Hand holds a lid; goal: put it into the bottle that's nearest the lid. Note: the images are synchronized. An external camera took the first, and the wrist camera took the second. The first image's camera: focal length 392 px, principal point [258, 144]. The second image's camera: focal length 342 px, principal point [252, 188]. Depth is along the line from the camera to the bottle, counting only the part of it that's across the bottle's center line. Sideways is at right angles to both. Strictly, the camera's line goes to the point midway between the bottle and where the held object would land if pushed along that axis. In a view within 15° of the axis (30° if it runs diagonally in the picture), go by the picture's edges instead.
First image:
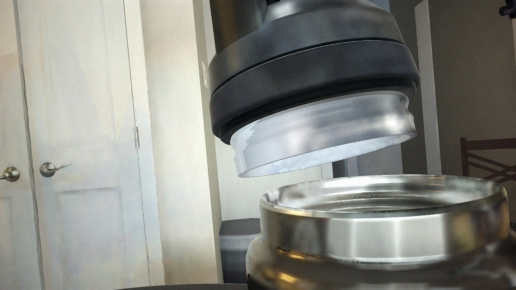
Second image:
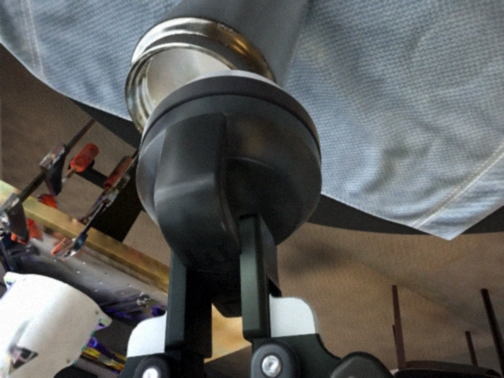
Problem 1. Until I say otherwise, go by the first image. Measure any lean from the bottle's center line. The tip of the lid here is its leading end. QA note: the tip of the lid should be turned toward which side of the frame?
Left

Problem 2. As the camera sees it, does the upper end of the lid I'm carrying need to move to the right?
Yes

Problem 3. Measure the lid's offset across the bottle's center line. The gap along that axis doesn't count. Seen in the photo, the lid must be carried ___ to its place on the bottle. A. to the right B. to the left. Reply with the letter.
A

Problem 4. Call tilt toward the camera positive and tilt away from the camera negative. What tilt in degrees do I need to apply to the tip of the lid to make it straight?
-8°

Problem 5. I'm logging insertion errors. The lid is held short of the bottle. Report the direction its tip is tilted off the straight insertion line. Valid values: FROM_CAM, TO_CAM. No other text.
TO_CAM

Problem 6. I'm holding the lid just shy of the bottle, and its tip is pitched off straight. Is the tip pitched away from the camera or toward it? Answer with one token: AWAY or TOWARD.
TOWARD

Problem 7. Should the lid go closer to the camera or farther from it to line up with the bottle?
Closer

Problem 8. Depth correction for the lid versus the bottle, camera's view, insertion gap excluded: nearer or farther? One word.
nearer
